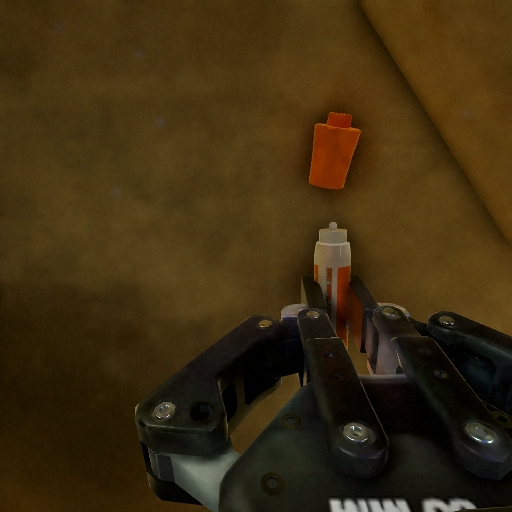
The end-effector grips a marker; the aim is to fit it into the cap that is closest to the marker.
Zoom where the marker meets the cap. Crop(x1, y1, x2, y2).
crop(240, 150, 420, 330)
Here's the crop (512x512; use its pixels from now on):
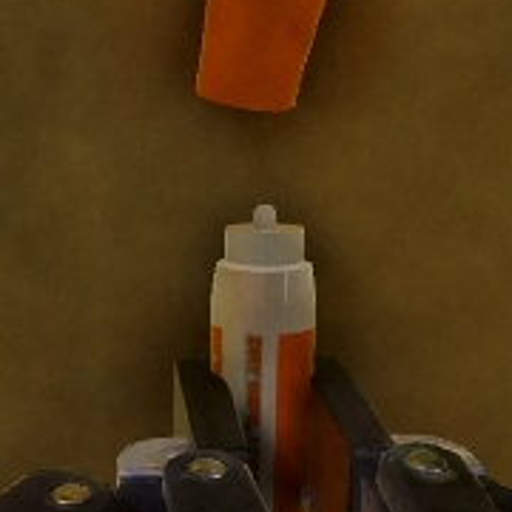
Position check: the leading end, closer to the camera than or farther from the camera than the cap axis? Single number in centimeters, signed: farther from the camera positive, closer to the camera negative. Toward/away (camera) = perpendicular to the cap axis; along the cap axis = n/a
+0.2
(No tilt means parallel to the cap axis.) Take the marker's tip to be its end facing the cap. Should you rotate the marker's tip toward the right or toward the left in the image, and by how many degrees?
Toward the right, 11°
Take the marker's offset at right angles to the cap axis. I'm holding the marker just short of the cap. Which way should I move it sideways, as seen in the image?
Left.
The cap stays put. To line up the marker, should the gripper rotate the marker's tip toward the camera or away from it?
Rotate the tip 12° toward the camera.
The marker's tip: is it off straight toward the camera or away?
Away, by 12°.
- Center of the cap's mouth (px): [244, 96]
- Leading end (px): [265, 204]
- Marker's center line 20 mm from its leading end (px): [261, 322]
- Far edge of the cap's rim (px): [247, 87]
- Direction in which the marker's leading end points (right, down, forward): [-0.03, -0.98, -0.22]
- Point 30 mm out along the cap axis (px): [207, 270]
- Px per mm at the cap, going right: 6.5
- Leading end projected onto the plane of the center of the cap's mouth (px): [289, 101]
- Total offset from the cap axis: 0.7 cm
